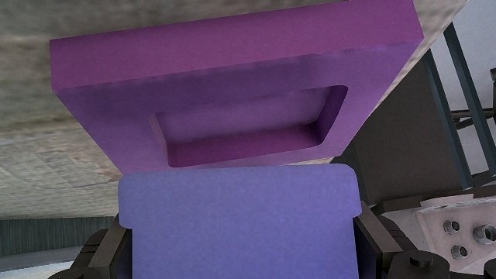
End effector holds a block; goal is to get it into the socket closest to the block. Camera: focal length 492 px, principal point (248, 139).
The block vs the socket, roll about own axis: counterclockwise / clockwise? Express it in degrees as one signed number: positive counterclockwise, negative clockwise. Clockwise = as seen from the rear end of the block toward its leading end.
1
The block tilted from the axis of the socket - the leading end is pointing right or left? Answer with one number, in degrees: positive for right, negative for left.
7
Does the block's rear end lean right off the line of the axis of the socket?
no
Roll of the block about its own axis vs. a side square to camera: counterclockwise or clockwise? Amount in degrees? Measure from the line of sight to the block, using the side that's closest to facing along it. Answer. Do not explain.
clockwise, 1°
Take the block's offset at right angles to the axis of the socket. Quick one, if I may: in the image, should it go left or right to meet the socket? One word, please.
right
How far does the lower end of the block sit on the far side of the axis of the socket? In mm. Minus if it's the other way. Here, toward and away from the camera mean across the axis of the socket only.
-20.5
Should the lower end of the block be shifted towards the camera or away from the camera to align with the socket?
away
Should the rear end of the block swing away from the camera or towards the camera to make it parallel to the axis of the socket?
towards
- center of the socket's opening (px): (249, 132)
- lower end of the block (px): (238, 181)
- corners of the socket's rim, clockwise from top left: (144, 112), (356, 81), (320, 146), (170, 169)
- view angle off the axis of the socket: 71°
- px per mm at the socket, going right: 2.4
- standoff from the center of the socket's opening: 24.3 mm
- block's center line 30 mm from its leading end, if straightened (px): (252, 268)
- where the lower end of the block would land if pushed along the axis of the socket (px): (227, 118)
